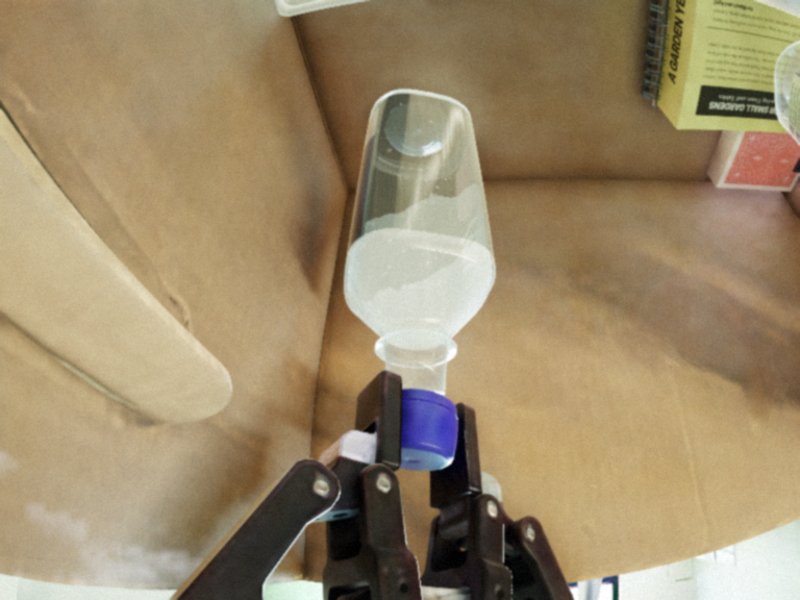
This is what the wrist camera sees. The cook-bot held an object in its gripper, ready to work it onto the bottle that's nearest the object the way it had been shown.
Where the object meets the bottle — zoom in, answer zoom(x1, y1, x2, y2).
zoom(350, 380, 470, 500)
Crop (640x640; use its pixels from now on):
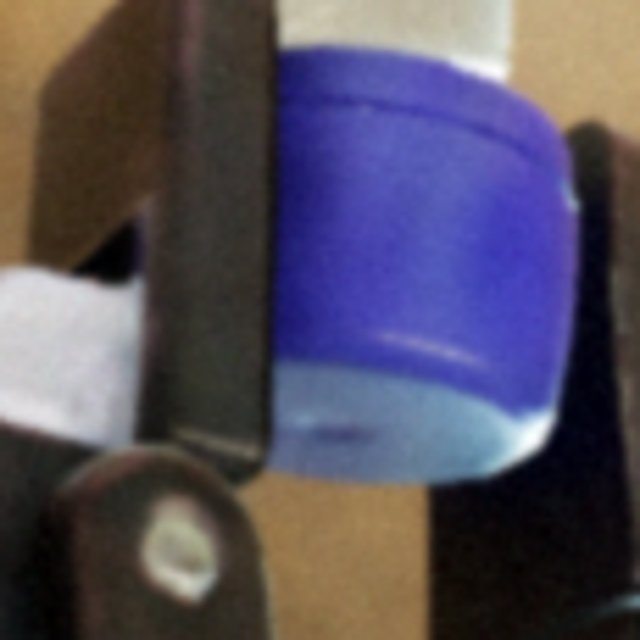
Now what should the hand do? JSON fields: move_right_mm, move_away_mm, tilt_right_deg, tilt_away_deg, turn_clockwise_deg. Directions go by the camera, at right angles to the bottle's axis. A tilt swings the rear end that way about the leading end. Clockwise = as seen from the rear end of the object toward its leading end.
{"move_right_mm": -1.5, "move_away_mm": 0.8, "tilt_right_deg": 6, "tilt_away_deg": 8, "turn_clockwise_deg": 0}
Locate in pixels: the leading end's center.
(369, 137)
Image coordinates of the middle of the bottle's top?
(349, 72)
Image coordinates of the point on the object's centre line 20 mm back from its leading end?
(333, 402)
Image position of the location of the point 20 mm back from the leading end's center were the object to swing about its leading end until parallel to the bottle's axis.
(364, 414)
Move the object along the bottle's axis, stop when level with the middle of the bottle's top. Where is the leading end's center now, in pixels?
(370, 68)
